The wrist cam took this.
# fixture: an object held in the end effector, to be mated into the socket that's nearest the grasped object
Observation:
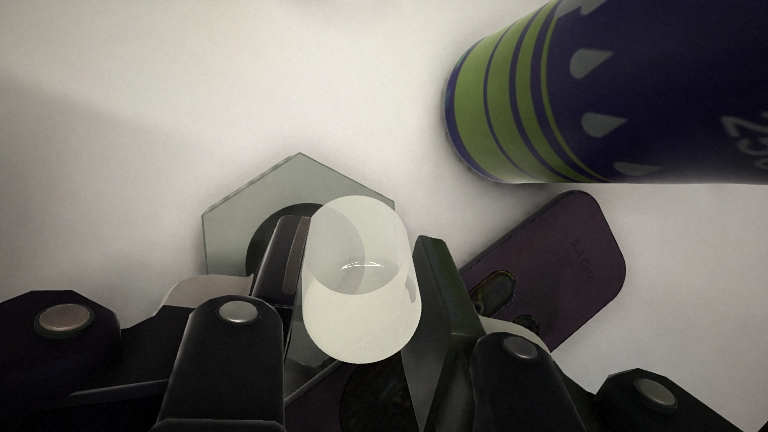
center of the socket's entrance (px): (307, 262)
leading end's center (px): (355, 246)
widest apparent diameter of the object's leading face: 107 px
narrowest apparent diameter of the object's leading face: 99 px
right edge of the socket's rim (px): (365, 259)
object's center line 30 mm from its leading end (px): (361, 299)
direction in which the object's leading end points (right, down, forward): [-0.10, -0.28, 0.95]
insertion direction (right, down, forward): [-0.31, -0.07, 0.95]
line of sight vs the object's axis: 20.2°
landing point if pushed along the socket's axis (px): (349, 243)
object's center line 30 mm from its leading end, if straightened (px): (394, 266)
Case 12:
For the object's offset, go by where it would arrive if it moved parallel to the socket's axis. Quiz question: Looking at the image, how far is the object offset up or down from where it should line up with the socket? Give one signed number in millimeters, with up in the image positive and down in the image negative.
+4.5 mm
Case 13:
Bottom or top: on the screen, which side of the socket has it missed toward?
top
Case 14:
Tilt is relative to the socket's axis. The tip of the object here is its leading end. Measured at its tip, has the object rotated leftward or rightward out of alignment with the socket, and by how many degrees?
Rightward, 12.0°
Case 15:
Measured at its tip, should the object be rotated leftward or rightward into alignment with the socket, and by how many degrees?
Leftward, 12.0°
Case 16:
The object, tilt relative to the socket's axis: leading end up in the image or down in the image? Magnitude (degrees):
up, 12.4°
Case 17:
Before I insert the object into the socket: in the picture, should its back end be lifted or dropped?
Lifted
